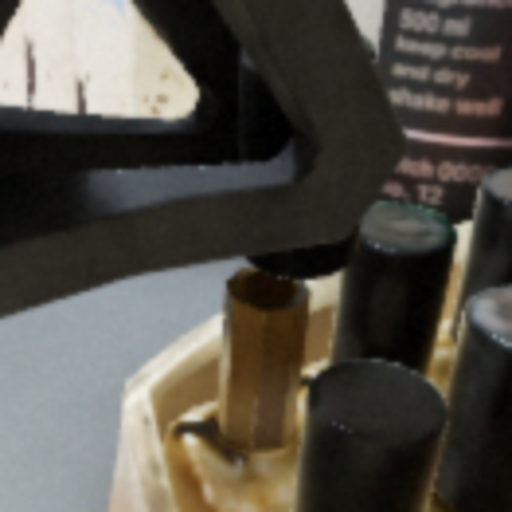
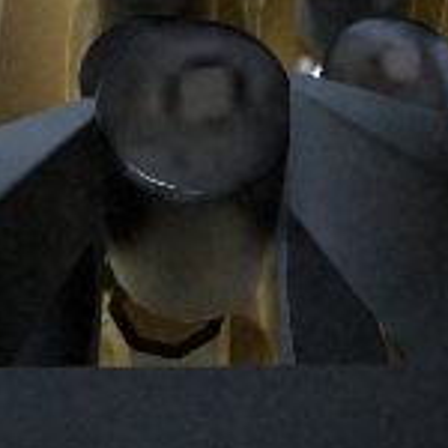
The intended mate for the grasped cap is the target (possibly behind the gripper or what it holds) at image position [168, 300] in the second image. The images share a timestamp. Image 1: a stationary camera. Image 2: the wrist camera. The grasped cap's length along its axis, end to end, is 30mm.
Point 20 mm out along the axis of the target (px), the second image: (163, 203)
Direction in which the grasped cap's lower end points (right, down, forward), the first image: [0.13, 0.81, 0.57]
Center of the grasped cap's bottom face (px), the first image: (298, 249)
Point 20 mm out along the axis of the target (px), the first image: (279, 158)
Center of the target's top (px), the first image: (267, 287)
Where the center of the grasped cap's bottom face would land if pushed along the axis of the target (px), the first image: (294, 290)

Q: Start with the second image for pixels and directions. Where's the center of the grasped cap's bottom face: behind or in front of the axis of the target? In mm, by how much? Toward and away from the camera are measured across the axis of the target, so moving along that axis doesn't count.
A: 2.8 mm behind

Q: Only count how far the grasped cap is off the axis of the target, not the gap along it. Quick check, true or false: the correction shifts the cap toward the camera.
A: True
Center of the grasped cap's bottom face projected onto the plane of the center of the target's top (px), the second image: (191, 271)
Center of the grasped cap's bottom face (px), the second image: (191, 241)

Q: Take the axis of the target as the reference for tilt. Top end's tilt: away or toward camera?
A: toward

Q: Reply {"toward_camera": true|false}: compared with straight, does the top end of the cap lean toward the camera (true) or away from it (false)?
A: {"toward_camera": true}

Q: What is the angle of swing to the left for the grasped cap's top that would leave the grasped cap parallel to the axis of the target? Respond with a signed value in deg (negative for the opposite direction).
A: 1
